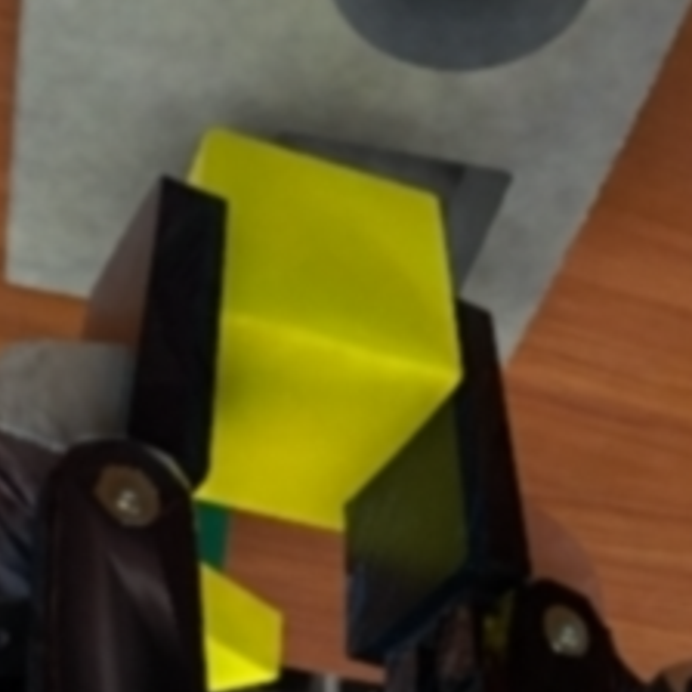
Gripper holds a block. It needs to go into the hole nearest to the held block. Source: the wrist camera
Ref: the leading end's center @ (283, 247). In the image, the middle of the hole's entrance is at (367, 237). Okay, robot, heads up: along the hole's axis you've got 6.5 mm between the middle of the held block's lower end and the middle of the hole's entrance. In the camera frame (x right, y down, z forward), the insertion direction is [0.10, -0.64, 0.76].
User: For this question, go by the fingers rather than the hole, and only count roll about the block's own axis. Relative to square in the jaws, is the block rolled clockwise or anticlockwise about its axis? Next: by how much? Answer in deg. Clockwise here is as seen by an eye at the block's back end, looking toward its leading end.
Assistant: anticlockwise, 8 degrees
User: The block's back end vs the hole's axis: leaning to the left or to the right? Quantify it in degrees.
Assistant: right, 2 degrees
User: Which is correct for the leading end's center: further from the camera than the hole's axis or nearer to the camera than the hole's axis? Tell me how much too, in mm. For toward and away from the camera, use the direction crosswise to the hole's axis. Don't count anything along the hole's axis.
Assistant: nearer, 4.5 mm
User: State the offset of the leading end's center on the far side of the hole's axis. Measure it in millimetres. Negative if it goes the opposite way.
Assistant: -4.5
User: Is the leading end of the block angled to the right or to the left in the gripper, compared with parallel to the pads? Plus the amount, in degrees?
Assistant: right, 1 degree
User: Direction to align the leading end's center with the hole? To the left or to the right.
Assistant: right
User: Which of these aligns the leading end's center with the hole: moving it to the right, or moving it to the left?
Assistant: right
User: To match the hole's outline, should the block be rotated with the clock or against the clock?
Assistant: against
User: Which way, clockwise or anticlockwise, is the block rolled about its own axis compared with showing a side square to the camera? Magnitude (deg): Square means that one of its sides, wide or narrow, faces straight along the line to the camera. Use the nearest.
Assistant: clockwise, 19 degrees
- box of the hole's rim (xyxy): [232, 129, 515, 328]
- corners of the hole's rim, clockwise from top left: (276, 129), (515, 172), (443, 328), (232, 293)
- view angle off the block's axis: 40 degrees
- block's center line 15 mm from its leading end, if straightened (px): (276, 343)
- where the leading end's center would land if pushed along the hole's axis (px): (285, 210)
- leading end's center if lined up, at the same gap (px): (367, 274)
